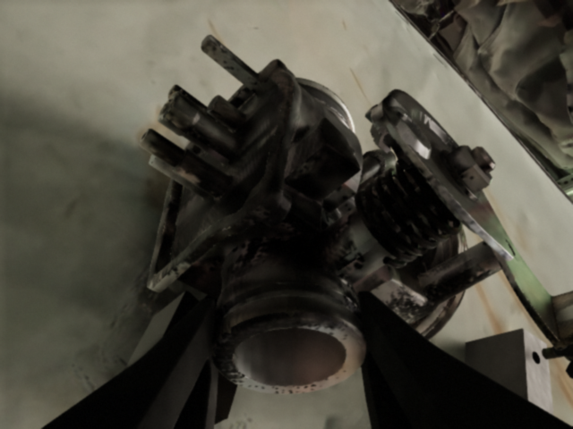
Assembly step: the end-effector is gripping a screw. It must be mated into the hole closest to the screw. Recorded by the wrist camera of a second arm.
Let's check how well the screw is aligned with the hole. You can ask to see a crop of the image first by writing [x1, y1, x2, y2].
[473, 290, 573, 390]
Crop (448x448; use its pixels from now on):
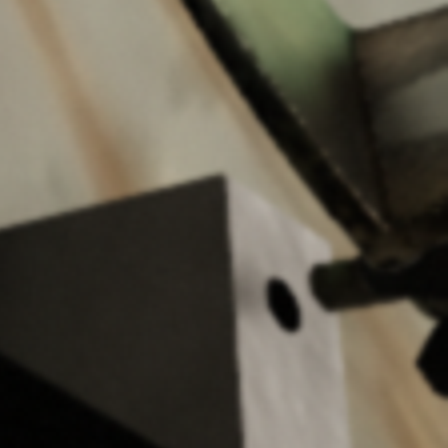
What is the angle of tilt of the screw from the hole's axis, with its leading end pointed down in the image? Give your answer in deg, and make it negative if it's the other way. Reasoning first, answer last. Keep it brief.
Leading end at [321, 288]
10 mm back along its center line: [421, 272]
If it were straight, that would be at [421, 269]
The difference has a component of 3.1 px down in the image
At about 11.72 px/mm, that's 3.1 / 11.72 = 0.3 mm
Its back end leans asin(0.3 / 10) = 2° that way, so its leading end points up in the image
=> -2
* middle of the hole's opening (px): [283, 305]
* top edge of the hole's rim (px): [273, 277]
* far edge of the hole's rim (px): [298, 302]
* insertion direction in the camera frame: [-0.53, 0.41, 0.74]
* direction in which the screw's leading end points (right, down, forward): [-0.50, 0.39, 0.77]
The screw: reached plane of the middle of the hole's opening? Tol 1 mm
no
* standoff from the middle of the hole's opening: 3.4 mm
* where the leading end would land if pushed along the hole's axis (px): [288, 295]
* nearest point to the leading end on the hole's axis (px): [315, 298]
